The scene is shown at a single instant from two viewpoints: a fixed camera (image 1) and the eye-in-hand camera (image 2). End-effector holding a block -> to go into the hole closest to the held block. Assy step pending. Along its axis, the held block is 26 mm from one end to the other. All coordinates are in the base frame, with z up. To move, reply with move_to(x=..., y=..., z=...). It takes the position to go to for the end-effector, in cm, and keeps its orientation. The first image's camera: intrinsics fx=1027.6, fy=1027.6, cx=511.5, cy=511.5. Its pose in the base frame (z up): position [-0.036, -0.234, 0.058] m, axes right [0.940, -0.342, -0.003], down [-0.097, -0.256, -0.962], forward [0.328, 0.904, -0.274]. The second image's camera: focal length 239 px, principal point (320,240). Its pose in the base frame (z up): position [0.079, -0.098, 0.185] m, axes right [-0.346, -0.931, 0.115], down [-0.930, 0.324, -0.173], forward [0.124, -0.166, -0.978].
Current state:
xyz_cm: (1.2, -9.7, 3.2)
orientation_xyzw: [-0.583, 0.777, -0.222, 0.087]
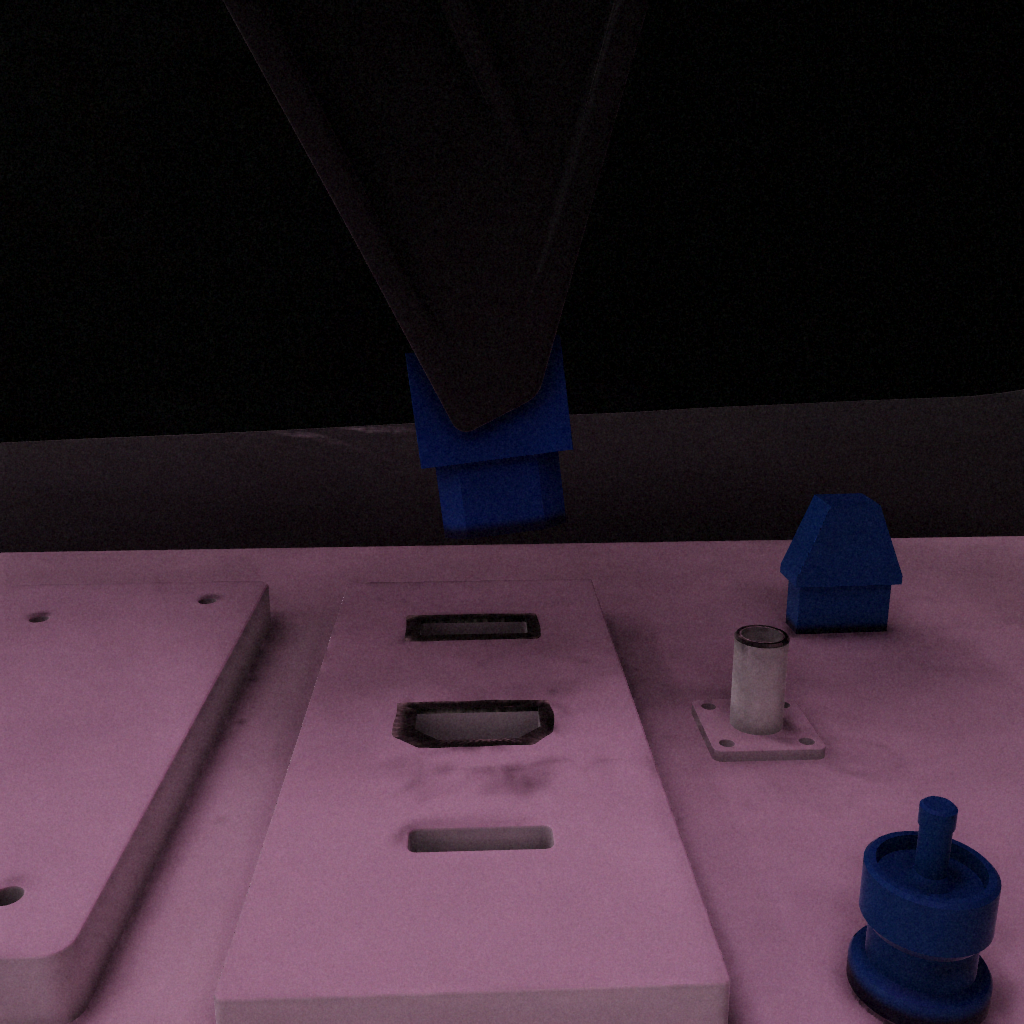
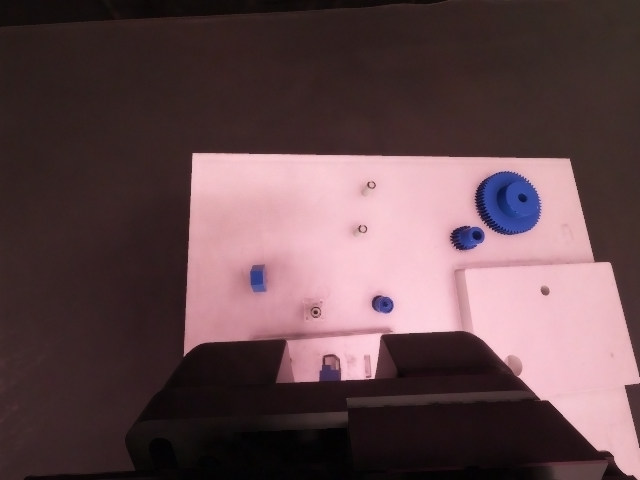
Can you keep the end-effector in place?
move_to(x=1.2, y=-9.7, z=3.2)
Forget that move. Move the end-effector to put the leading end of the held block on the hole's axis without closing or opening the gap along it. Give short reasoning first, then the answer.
Now at (1.2, -9.7, 3.2)
Move by (-0.6, -0.5, 0.0)
x: 1.2 - 0.6 = 0.6
y: -9.7 - 0.5 = -10.2
z: 3.2 + 0.0 = 3.2
So: move_to(x=0.6, y=-10.2, z=3.2)
